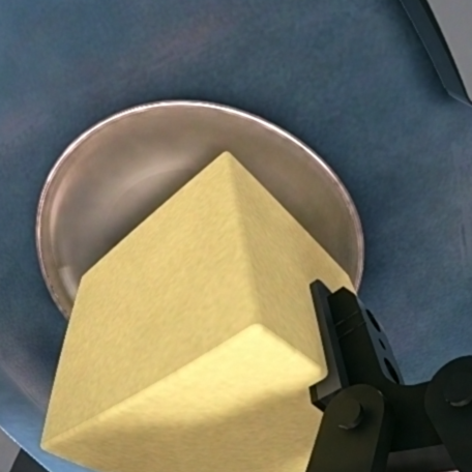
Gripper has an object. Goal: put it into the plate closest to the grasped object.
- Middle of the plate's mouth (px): (189, 277)
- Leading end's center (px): (217, 277)
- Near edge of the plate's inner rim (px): (227, 112)
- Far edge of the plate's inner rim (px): (167, 381)
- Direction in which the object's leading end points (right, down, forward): [-0.08, -0.55, 0.83]
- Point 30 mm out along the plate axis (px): (174, 328)
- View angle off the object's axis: 42°
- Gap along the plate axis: 0.0111 m
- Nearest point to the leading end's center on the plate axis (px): (184, 294)
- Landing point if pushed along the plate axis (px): (221, 260)

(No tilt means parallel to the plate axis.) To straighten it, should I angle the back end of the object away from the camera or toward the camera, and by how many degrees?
Toward the camera, 4 degrees

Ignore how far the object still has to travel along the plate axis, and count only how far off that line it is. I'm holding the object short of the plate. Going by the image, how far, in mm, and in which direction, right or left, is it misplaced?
10.3 mm, right

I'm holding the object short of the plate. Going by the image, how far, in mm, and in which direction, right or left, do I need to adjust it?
10.3 mm, left

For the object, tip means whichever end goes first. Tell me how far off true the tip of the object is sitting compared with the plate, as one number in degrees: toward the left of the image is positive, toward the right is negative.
11°

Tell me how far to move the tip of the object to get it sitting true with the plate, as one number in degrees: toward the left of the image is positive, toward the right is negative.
-11°

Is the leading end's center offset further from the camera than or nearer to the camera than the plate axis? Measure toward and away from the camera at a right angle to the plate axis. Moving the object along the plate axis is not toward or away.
Nearer
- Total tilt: 11°
